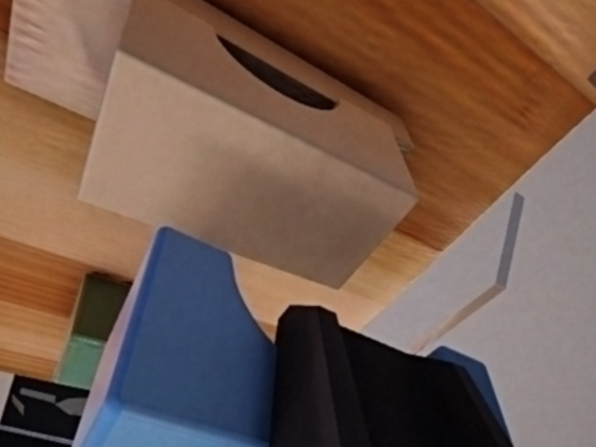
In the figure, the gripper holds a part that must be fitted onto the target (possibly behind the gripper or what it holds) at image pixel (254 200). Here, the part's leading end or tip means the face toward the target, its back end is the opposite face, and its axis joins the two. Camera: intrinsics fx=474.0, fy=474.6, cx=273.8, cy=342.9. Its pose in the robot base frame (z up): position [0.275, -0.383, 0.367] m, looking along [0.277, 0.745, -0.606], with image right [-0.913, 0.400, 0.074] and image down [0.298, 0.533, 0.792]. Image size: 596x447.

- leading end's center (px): [299, 352]
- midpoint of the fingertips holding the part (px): [294, 397]
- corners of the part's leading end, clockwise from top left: [160, 218], [487, 361], [383, 432], [106, 342]
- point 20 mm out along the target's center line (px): [260, 271]
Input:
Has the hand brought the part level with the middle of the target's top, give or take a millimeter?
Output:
no
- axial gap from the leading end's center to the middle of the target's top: 30 mm
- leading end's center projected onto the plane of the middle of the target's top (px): [284, 240]
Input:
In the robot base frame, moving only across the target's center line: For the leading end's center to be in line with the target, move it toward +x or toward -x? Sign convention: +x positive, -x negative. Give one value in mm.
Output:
1
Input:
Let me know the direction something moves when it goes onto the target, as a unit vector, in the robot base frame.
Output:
[0.00, 0.00, -1.00]
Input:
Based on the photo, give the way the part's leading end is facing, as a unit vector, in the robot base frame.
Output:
[-0.06, 0.09, -0.99]
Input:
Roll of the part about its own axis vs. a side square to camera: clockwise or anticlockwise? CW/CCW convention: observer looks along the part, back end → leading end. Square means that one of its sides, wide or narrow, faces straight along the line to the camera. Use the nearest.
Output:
clockwise
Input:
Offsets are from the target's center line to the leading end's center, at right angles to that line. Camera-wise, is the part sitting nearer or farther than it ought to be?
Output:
farther
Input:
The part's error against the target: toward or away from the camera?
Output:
Away
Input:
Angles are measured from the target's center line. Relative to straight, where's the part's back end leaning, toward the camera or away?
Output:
It's leaning toward the camera.
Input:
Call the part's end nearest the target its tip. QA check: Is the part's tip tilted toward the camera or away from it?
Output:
The tip is tilted 3.5° away from the camera.
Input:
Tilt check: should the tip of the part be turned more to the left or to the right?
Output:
left
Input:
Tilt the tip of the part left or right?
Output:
Left
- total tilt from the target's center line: 6.1 degrees
